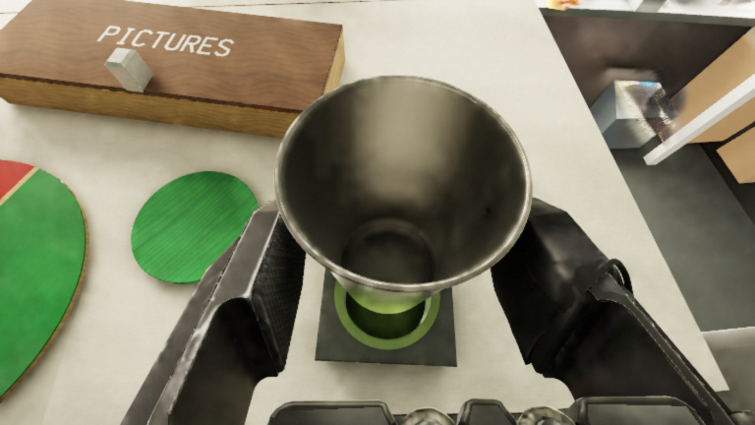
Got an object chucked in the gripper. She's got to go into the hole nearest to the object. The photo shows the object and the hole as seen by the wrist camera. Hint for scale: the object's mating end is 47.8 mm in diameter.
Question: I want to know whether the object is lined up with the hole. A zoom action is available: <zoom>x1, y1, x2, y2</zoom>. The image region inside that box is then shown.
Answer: <zoom>240, 90, 510, 360</zoom>
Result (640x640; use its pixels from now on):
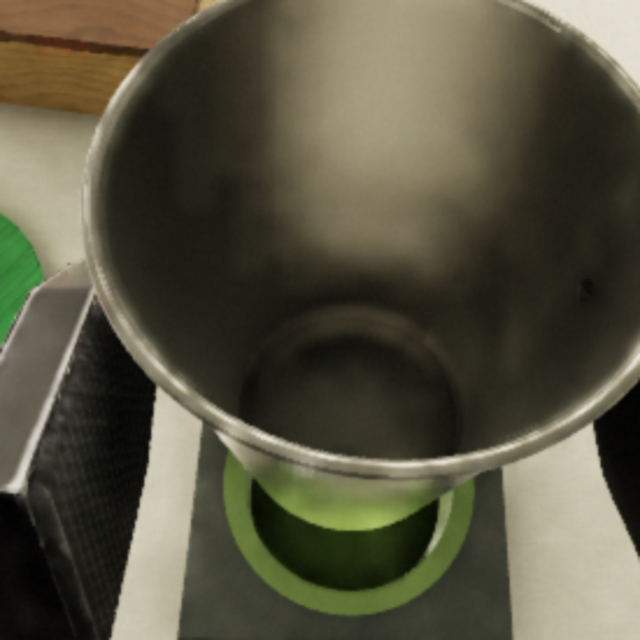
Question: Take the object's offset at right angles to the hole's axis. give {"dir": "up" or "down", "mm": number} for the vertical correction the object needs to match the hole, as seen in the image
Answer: {"dir": "down", "mm": 5.8}
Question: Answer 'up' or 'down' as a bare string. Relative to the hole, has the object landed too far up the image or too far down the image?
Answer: up
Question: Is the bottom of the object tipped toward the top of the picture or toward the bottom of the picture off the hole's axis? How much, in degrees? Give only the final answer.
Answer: Down, 1 degree
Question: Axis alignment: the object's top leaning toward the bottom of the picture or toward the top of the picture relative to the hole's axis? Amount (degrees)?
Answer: Up, 1 degree
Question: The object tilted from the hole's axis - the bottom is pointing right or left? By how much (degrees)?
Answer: 0 degrees
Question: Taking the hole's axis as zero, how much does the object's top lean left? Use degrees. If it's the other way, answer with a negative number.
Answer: 0
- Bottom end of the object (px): [350, 416]
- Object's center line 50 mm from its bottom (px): [366, 310]
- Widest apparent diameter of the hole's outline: 212 px
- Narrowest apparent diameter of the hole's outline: 207 px
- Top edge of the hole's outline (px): [347, 379]
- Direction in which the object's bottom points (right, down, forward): [-0.02, 0.45, 0.89]
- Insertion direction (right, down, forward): [-0.02, 0.44, 0.90]
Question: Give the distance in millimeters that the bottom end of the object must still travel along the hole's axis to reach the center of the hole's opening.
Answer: Unclear when looking along the axis: probably 28 to 47 mm. A look from the side would help.
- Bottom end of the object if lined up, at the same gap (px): [357, 444]
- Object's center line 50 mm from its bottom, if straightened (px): [369, 314]
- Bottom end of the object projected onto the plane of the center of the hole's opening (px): [342, 454]
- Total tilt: 1 degree
